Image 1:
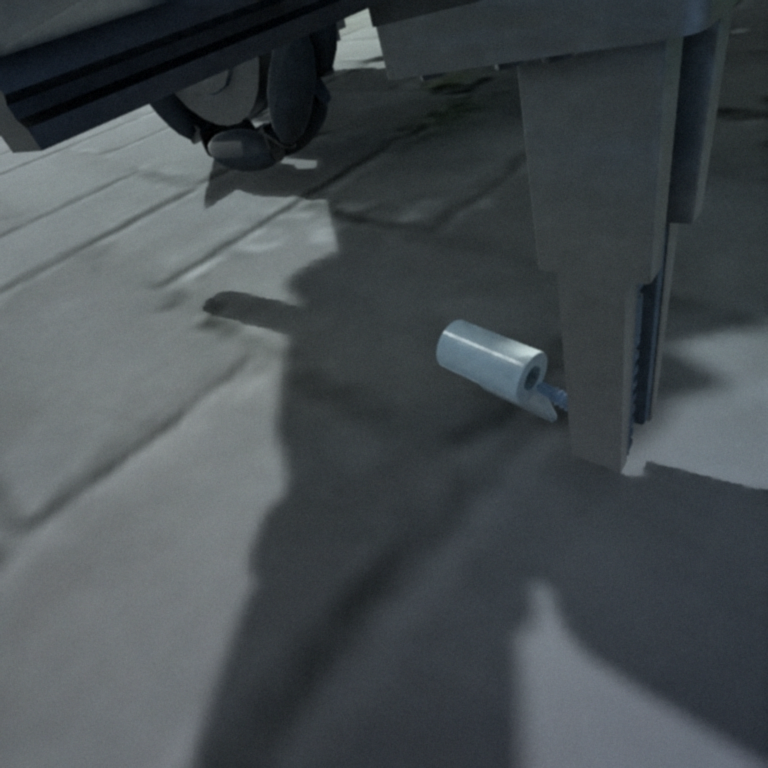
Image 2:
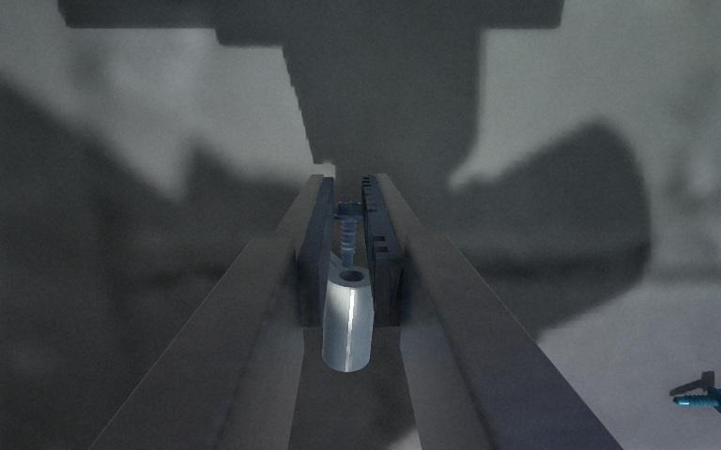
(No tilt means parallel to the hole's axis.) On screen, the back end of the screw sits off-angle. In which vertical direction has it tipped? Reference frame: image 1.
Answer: Down

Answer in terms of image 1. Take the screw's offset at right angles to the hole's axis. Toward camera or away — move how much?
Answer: 4 mm toward the camera.

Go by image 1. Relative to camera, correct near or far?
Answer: Near

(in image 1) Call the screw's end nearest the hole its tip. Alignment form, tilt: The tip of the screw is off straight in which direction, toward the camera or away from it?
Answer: The tip is off straight by 7° toward the camera.

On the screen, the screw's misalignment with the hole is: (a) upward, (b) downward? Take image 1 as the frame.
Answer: (b) downward
